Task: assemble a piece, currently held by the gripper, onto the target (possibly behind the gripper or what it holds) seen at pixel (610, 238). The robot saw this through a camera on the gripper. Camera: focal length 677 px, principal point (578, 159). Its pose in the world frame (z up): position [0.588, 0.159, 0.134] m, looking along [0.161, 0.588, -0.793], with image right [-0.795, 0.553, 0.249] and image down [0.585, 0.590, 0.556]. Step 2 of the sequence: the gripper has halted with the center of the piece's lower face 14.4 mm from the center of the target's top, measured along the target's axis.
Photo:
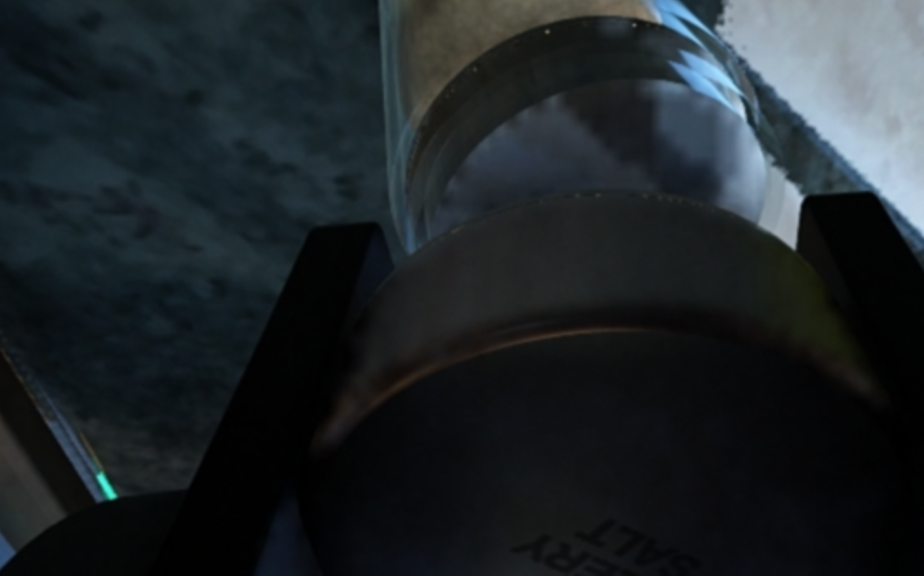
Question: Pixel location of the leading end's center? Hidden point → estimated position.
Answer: (597, 399)

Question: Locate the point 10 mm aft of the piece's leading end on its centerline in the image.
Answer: (603, 499)

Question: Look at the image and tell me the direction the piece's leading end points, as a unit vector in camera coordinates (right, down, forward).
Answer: [-0.02, -0.47, 0.88]

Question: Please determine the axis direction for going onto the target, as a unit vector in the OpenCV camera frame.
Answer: [-0.25, -0.56, 0.79]

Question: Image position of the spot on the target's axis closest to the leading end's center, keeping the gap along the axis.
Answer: (657, 345)

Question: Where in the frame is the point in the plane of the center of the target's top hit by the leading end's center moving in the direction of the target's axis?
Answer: (561, 288)

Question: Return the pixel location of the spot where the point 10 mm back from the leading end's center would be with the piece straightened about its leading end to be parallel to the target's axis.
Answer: (631, 504)

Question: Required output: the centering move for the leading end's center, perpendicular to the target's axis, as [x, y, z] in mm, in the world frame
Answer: [-7.8, -1.9, 0.0]

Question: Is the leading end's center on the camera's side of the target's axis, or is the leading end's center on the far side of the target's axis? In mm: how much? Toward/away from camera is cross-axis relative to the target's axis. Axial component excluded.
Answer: Far side, 4.4 mm

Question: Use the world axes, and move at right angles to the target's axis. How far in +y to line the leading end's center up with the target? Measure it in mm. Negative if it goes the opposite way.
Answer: -1.9

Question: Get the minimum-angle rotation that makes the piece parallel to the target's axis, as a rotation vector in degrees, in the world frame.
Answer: [-14, -7, 0]

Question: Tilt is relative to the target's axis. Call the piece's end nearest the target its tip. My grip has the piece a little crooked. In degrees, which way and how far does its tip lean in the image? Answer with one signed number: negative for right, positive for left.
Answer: -11°

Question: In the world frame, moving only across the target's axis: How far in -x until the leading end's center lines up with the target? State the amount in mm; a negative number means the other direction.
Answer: 7.8

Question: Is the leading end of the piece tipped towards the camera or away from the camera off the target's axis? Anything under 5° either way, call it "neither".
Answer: Away

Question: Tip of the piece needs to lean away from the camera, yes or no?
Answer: No
